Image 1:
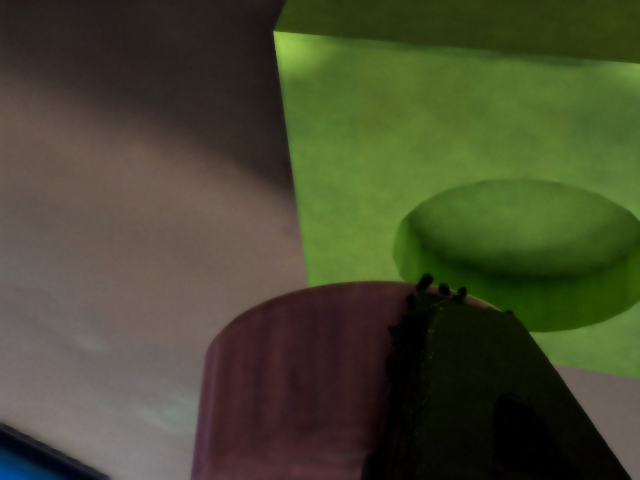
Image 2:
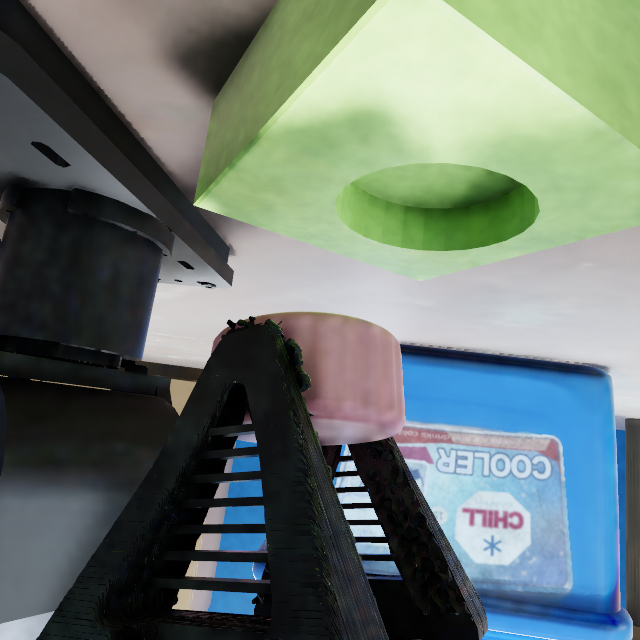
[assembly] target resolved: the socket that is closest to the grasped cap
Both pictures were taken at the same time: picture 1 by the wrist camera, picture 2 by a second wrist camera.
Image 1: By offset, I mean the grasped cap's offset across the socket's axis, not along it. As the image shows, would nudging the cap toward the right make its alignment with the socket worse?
No

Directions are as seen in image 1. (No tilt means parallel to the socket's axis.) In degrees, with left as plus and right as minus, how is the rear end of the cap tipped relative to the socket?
-13°

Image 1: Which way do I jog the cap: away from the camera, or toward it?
away

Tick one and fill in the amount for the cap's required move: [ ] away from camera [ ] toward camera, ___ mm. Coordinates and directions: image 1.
Away from camera, 20.7 mm

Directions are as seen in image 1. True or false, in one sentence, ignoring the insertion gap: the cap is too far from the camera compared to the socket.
False, it is not too far from the camera.
